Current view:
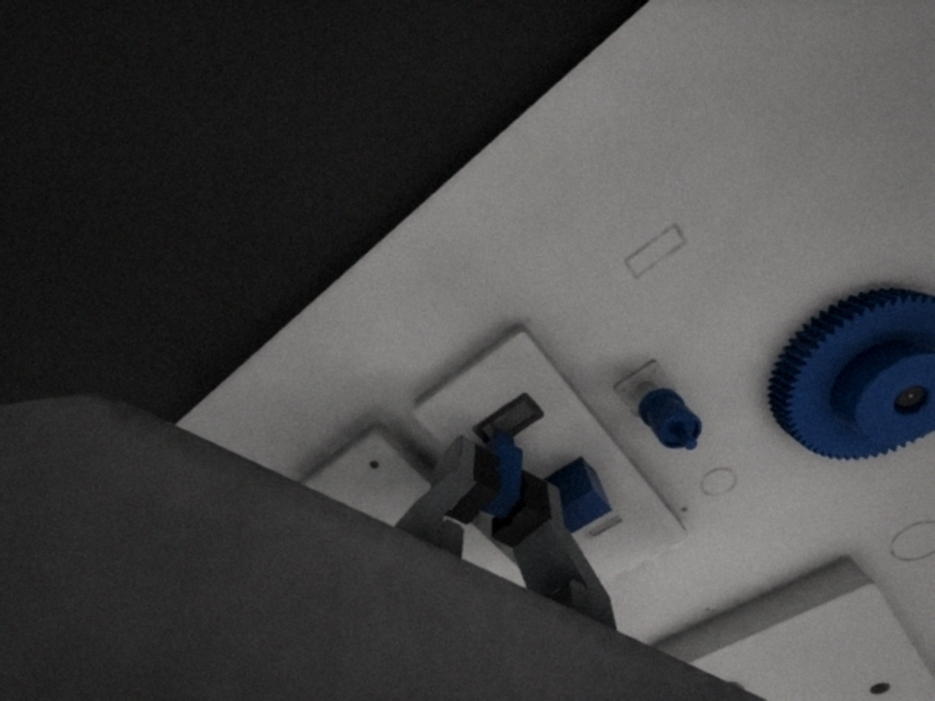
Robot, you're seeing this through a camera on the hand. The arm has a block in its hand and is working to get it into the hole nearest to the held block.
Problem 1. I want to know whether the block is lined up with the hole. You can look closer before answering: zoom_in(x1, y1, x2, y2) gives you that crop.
zoom_in(380, 350, 570, 540)
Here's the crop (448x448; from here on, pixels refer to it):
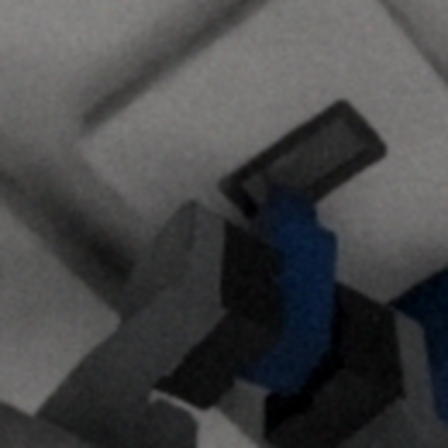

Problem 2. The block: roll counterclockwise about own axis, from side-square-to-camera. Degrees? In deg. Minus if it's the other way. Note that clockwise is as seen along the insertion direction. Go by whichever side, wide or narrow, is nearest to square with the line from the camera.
-32

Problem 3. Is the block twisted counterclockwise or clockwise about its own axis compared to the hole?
counterclockwise

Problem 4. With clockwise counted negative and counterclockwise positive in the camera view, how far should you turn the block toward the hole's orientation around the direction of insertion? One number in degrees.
-26°

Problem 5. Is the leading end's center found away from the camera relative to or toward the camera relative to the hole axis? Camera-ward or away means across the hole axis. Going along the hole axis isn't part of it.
away

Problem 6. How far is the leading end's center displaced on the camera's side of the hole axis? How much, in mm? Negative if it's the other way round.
-9.4
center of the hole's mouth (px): (303, 168)
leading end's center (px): (266, 235)
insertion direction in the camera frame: [0.01, -0.38, 0.92]
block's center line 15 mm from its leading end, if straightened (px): (272, 301)
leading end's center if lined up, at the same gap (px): (304, 179)
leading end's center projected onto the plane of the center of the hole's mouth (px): (265, 223)
